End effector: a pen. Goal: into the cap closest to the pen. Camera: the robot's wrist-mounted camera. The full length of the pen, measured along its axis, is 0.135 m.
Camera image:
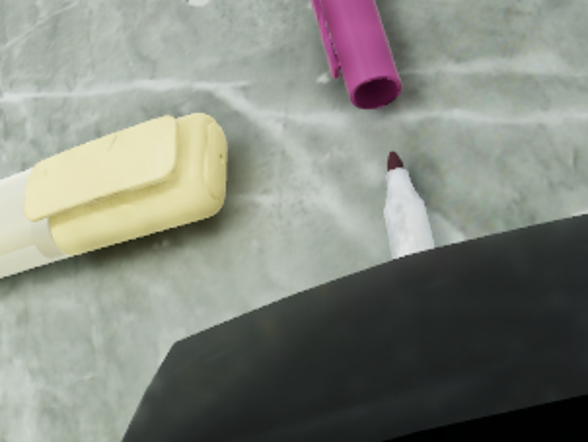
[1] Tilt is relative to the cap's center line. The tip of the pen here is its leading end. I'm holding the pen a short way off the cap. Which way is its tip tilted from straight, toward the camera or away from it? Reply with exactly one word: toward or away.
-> away
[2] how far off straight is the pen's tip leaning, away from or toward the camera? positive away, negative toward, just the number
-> +3°
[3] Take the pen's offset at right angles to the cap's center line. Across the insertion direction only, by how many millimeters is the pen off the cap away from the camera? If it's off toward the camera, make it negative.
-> +3 mm
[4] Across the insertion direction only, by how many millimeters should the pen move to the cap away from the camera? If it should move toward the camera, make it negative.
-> -3 mm
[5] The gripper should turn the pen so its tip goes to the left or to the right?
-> So the tip goes to the left.
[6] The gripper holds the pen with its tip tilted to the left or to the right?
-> The tip is tilted to the right.
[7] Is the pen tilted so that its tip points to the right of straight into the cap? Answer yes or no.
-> yes
